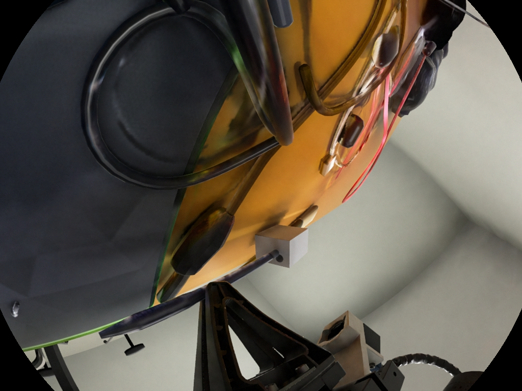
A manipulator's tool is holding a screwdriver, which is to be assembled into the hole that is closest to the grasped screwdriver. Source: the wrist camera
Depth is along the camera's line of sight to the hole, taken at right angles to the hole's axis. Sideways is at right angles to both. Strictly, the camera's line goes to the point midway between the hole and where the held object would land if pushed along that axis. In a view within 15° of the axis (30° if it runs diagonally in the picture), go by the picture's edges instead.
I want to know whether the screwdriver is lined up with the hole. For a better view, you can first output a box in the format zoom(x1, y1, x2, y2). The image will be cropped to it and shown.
zoom(210, 210, 310, 310)
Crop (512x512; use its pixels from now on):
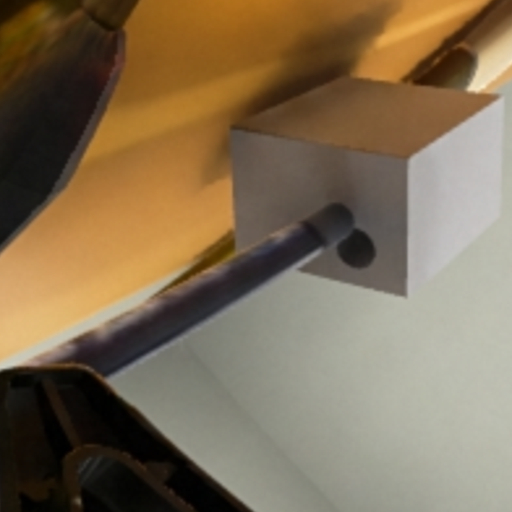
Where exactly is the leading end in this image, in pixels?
(336, 220)
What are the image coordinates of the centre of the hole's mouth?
(355, 248)
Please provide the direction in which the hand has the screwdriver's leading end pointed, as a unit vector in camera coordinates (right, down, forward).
[0.51, -0.02, 0.86]
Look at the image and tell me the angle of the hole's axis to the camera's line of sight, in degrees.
38.3 degrees
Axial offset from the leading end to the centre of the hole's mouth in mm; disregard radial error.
2.3 mm
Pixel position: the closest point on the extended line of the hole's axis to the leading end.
(348, 252)
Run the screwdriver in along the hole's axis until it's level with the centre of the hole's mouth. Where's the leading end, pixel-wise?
(343, 216)
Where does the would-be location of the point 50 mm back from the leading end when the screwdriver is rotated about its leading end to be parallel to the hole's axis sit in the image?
(158, 332)
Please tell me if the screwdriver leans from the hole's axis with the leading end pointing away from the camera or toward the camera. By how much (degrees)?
Away, 6.8 degrees
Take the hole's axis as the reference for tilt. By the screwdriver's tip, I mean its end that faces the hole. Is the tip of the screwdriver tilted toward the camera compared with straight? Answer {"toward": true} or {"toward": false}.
{"toward": false}
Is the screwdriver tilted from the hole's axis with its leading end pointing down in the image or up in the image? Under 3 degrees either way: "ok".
ok
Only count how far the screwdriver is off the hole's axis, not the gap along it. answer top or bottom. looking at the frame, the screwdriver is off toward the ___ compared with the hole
top
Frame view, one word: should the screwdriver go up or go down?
down
